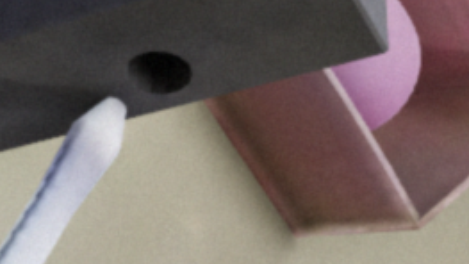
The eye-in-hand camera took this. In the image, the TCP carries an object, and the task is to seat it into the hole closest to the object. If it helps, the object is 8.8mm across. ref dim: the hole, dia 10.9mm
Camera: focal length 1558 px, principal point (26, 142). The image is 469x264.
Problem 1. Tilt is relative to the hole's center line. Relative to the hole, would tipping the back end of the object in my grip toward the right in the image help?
Yes

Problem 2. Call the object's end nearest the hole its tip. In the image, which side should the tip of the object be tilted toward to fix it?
Left

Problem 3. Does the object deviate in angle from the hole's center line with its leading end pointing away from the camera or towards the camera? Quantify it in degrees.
Away, 6°

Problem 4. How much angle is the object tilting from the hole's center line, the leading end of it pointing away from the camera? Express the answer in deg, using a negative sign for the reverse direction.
6

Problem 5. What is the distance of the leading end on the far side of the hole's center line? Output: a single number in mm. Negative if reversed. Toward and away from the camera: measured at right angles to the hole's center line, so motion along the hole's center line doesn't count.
8.5

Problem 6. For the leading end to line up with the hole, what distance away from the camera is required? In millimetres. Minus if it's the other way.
-8.5

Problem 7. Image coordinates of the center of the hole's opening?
(158, 73)

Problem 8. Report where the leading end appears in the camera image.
(115, 106)

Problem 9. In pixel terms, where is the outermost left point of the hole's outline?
(123, 70)

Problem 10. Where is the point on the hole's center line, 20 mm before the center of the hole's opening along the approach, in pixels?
(151, 176)

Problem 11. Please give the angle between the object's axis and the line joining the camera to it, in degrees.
51°

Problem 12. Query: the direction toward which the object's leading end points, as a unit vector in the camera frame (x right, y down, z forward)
[0.45, -0.67, 0.59]

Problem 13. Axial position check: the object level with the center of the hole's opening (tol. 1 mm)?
Yes

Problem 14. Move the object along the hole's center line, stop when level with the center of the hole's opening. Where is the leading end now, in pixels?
(115, 102)

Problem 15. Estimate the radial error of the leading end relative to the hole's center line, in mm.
10.7 mm
